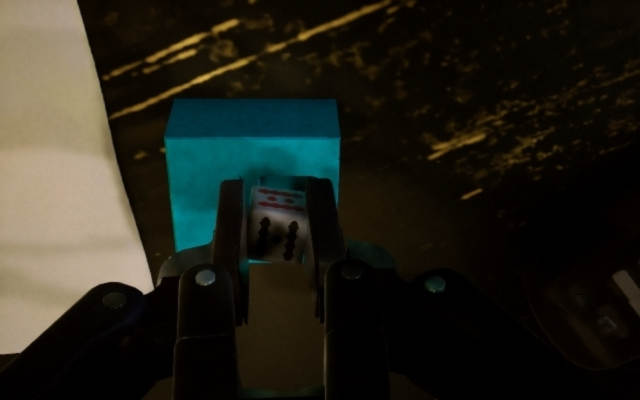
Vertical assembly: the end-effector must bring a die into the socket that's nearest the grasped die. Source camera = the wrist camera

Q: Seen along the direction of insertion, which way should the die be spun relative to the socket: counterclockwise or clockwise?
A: It should be spun counterclockwise.
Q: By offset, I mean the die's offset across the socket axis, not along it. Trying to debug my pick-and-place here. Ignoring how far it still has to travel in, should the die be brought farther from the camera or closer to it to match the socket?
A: Farther
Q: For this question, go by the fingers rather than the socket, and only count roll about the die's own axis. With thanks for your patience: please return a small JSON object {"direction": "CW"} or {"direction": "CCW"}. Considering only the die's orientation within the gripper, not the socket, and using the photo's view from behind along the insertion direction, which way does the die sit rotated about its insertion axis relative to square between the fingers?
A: {"direction": "CW"}
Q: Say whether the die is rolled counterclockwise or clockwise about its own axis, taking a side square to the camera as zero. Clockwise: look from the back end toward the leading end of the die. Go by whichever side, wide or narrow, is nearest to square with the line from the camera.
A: clockwise
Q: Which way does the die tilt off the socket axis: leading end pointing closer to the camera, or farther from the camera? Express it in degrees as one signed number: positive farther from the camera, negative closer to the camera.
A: 6
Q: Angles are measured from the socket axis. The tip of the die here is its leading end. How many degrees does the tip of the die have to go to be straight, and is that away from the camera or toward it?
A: 6°, toward the camera
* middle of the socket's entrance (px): (288, 201)
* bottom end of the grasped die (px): (275, 211)
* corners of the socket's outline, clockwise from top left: (257, 176), (319, 176), (318, 226), (259, 226)
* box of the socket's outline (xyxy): [257, 176, 319, 226]
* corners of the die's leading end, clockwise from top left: (252, 182), (308, 191), (298, 238), (243, 231)
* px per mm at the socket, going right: 3.4
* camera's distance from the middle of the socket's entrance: 22.7 cm
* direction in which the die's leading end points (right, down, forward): [-0.06, -0.47, 0.88]
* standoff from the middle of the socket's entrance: 8.3 mm
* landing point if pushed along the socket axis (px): (276, 195)
